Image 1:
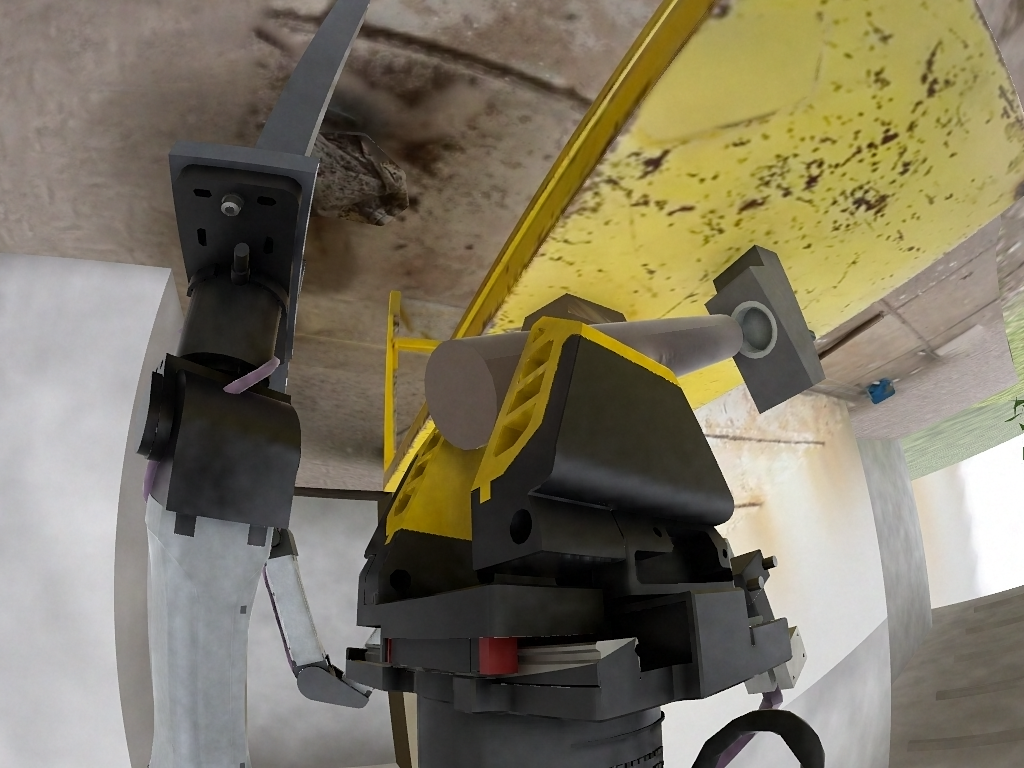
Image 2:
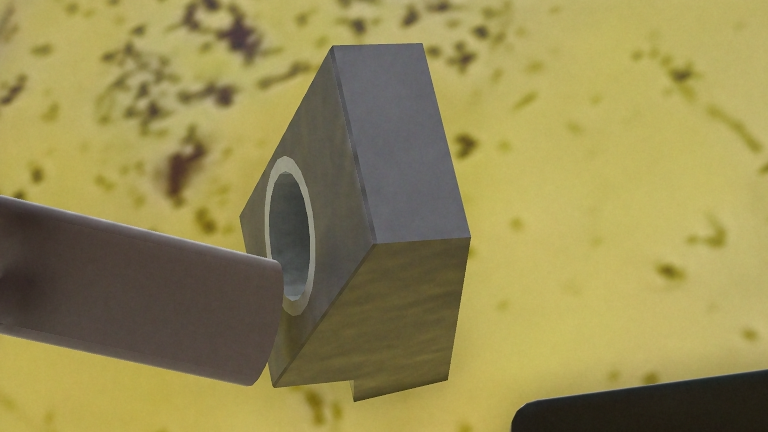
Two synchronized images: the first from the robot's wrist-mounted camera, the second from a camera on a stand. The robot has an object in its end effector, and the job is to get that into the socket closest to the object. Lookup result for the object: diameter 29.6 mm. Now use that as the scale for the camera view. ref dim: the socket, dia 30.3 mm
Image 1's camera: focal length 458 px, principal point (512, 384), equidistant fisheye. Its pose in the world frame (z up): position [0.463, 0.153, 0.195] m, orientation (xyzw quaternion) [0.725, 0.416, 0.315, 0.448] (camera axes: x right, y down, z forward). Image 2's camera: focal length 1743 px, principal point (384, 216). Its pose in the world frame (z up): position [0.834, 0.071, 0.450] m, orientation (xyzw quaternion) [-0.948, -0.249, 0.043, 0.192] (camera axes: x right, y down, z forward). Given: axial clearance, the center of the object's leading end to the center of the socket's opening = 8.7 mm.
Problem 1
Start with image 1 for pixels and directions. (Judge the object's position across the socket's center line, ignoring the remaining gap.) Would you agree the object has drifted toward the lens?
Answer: No
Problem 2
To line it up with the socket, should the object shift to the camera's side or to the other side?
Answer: the camera's side
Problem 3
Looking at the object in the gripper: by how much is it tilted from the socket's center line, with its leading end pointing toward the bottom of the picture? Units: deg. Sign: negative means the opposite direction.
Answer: 0.2
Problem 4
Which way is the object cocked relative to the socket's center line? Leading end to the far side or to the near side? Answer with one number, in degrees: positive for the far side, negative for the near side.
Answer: 17.1
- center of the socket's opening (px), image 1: (752, 329)
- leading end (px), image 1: (722, 336)
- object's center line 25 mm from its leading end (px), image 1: (710, 339)
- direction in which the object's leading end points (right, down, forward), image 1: [0.69, -0.15, 0.71]
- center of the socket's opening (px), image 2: (288, 236)
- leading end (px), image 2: (261, 323)
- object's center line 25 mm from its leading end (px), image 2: (157, 299)
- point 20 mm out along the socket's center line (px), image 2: (206, 241)
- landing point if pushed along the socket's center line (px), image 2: (297, 320)
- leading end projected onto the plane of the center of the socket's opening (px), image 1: (728, 335)
